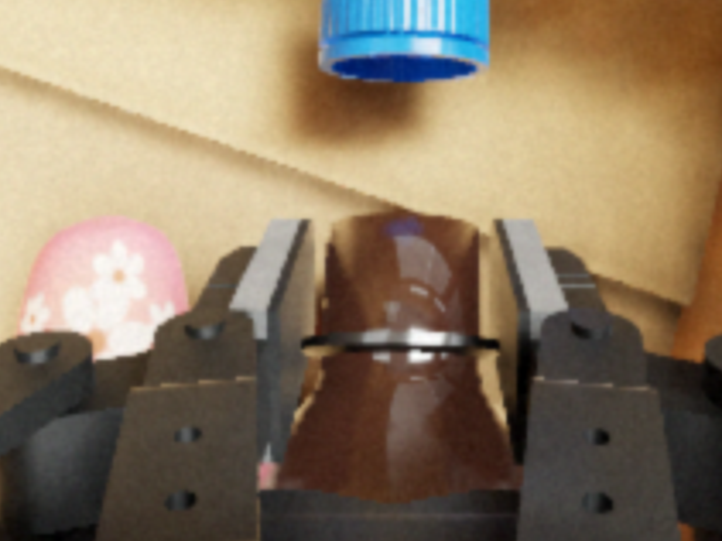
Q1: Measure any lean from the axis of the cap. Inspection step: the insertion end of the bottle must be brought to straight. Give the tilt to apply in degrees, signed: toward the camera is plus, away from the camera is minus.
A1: 12°

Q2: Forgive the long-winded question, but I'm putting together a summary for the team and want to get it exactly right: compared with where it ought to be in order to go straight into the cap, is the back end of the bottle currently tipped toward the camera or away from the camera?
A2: Toward

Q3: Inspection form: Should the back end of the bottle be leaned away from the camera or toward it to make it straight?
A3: The back end should be leaned 12° away from the camera.
